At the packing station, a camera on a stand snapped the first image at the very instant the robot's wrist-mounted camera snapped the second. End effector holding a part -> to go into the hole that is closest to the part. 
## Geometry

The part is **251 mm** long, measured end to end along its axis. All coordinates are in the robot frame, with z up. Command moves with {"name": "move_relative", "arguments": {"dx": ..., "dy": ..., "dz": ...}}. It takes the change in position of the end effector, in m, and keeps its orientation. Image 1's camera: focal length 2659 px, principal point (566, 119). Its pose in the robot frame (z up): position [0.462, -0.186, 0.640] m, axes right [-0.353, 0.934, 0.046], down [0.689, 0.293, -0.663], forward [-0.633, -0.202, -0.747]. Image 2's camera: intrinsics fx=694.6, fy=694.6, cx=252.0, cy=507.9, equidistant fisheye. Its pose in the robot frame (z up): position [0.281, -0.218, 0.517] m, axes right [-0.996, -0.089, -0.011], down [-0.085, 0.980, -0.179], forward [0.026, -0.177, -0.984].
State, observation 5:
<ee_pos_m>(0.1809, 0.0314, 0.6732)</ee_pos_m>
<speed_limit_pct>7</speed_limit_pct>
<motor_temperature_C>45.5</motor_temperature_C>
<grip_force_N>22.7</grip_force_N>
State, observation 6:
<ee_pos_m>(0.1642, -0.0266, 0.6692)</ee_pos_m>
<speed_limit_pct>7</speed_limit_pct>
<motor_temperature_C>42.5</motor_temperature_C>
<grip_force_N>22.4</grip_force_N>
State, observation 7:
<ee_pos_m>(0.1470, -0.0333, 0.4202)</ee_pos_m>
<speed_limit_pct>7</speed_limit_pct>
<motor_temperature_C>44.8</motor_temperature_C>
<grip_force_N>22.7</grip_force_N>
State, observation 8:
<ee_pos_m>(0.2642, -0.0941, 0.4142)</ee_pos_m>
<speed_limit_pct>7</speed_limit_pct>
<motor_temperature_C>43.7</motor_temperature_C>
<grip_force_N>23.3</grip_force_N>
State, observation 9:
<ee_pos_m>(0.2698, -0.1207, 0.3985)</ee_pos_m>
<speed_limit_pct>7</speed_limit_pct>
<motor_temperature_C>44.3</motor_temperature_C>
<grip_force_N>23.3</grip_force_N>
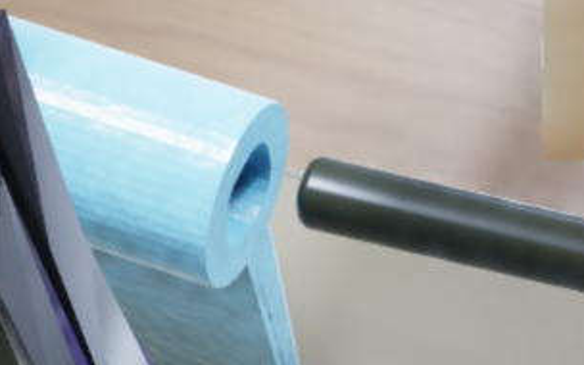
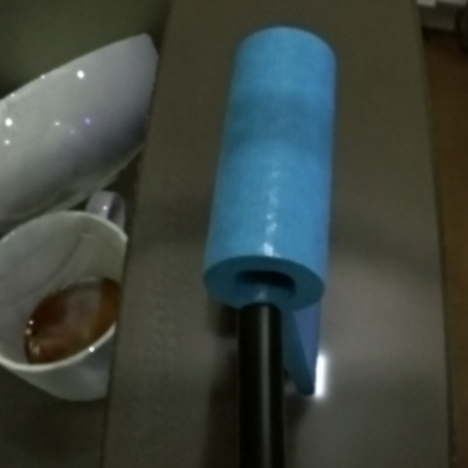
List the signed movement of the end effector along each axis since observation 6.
(0.1056, -0.0941, -0.2707)
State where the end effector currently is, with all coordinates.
(0.2698, -0.1207, 0.3985)
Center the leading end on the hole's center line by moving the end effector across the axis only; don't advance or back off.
{"name": "move_relative", "arguments": {"dx": -0.0001, "dy": 0.0000, "dz": -0.0045}}
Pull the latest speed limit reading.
7%
